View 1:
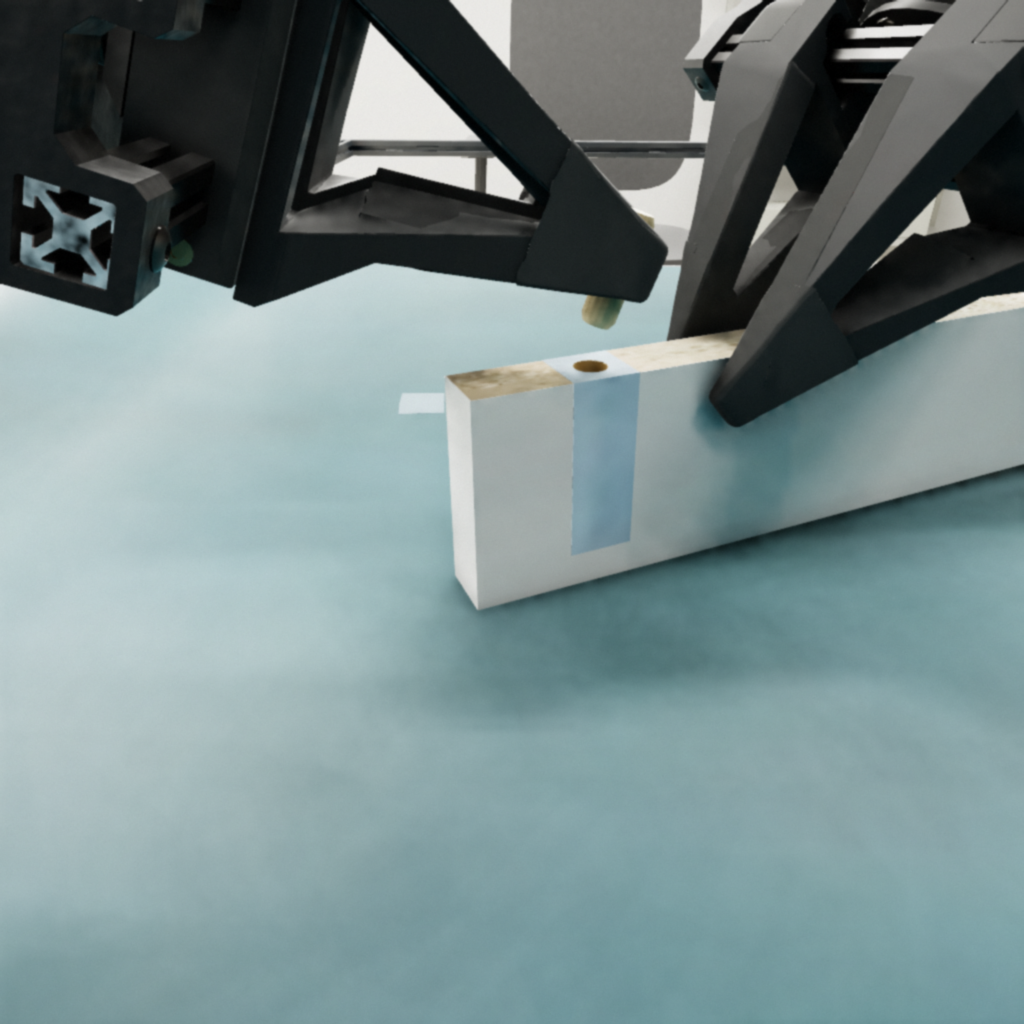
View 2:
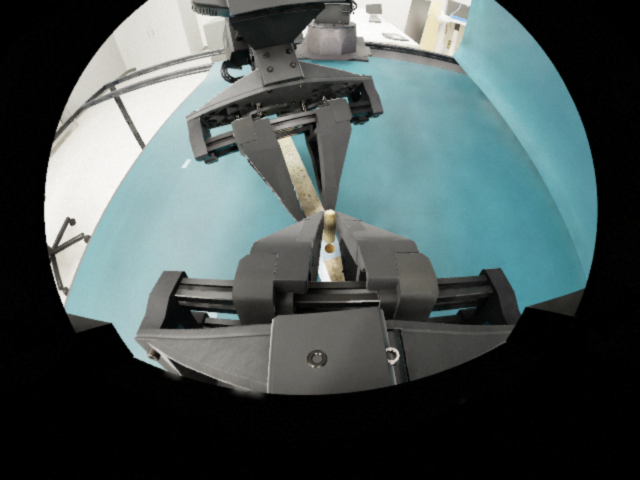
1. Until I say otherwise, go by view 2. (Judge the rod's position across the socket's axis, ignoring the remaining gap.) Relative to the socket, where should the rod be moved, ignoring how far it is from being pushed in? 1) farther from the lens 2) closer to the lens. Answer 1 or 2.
2

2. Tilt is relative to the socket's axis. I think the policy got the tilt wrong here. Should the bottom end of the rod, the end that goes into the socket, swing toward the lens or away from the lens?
away

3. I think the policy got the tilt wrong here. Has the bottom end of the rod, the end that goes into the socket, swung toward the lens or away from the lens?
toward

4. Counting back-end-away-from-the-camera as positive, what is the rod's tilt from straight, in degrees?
18.4 degrees
